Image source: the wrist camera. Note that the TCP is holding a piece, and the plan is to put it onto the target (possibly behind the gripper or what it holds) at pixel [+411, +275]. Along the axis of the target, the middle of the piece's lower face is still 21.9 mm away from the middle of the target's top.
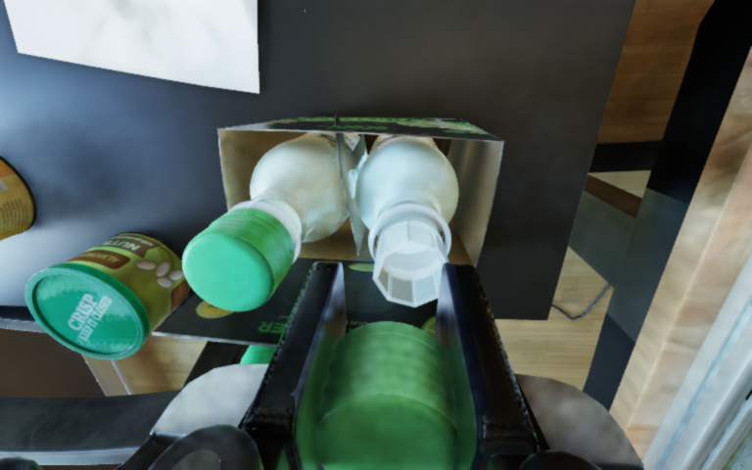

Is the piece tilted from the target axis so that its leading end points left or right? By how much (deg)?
right, 0.3 deg

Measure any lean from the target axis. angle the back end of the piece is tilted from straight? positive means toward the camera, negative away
+3.3°

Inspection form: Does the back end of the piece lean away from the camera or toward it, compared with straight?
The back end leans 3.3° toward the camera.

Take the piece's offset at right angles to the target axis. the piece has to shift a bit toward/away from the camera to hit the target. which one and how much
toward, 9.8 mm

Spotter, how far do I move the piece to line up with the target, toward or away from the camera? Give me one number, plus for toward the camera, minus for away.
+9.8 mm

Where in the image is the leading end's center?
(389, 370)

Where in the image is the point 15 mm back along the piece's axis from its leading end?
(386, 439)

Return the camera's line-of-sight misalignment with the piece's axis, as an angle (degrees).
45.8 deg

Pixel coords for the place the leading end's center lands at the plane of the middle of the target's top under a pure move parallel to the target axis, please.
(391, 305)

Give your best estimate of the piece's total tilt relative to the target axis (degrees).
3.3 deg
